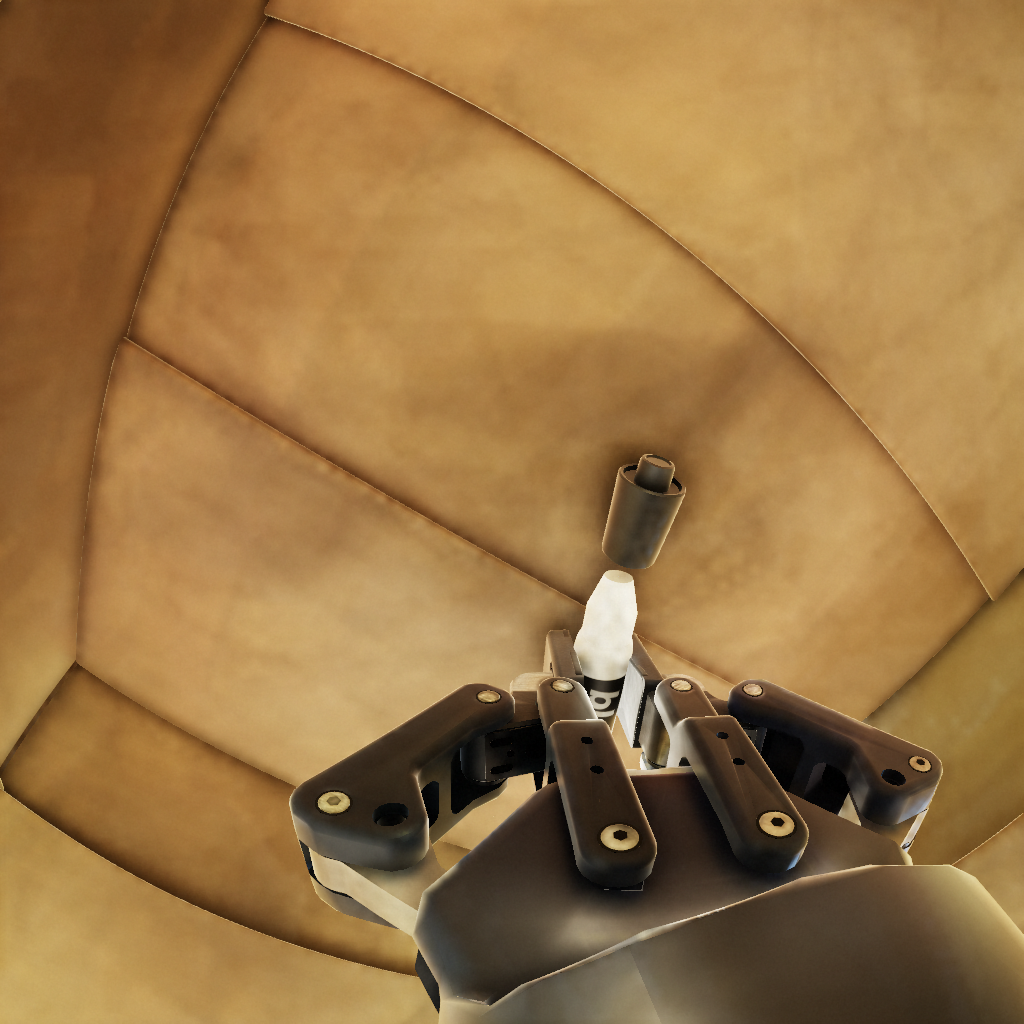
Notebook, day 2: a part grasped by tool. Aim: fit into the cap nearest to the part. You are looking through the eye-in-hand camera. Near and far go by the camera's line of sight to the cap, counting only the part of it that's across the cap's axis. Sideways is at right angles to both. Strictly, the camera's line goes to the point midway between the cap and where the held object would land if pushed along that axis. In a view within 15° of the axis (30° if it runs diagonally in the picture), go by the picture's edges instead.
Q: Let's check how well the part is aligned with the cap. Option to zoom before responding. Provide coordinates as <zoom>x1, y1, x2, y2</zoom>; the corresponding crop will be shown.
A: <zoom>500, 470, 750, 720</zoom>
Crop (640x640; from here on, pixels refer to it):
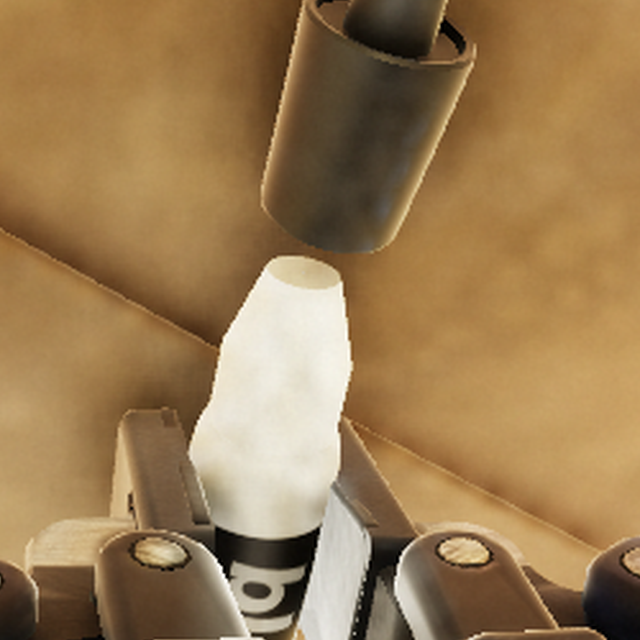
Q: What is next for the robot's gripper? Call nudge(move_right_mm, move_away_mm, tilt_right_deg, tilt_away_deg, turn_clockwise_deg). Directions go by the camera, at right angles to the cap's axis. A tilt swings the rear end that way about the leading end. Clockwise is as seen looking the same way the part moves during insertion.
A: nudge(0.4, 5.0, -7, 8, 0)
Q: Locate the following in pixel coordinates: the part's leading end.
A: (303, 272)
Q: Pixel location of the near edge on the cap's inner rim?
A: (317, 245)
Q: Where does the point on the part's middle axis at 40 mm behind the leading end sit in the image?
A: (238, 570)
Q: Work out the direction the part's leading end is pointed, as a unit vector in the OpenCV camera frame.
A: [0.10, -0.94, -0.32]
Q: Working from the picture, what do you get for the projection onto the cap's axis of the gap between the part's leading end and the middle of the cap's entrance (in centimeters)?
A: 0.51 cm
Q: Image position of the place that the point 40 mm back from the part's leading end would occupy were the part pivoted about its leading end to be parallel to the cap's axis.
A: (208, 530)
